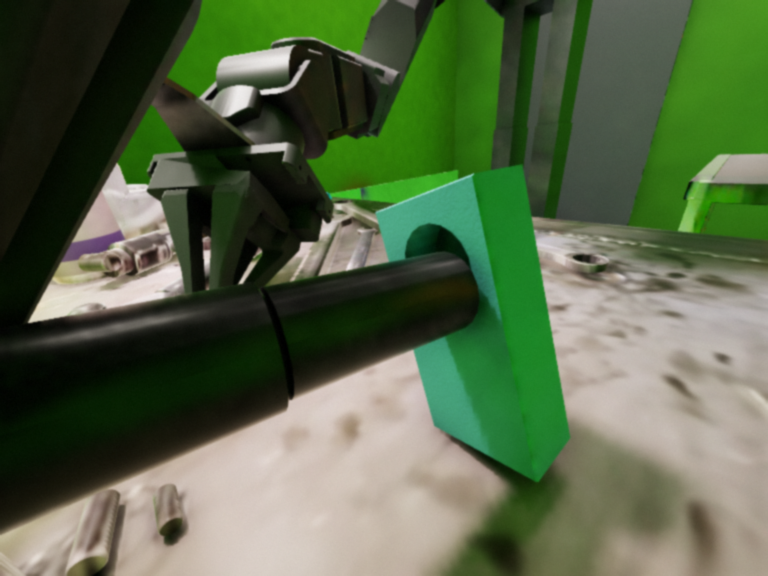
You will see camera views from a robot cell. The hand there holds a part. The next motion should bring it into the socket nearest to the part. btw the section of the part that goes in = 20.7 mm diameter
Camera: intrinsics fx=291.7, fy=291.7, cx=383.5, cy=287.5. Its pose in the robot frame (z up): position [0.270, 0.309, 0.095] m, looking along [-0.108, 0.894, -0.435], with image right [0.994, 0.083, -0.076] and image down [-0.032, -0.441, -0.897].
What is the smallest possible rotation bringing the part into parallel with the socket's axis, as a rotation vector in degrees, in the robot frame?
[4, -5, 4]
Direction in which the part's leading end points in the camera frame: [0.82, -0.21, 0.53]
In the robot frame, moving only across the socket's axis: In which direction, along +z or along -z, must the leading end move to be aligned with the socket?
+z
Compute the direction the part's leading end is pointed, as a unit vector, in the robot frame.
[0.76, 0.64, -0.11]
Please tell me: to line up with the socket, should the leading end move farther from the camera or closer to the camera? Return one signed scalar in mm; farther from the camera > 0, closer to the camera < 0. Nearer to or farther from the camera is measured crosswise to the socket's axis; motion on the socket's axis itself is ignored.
3.0
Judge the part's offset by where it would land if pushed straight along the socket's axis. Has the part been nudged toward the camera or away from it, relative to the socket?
Toward it
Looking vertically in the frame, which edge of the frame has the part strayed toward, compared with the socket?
The bottom edge
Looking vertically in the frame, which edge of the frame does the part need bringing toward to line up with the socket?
The top edge
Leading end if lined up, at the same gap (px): (429, 269)
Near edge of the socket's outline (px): (466, 251)
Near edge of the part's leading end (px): (477, 279)
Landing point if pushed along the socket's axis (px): (453, 288)
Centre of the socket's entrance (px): (434, 267)
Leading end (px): (448, 290)
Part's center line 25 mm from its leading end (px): (367, 315)
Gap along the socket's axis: 2.0 mm
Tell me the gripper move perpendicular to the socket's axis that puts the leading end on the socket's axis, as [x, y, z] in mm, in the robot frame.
[-4.5, 4.7, 4.2]
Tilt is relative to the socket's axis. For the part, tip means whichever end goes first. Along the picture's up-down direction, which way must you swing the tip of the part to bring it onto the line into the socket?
Upward
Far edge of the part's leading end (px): (424, 300)
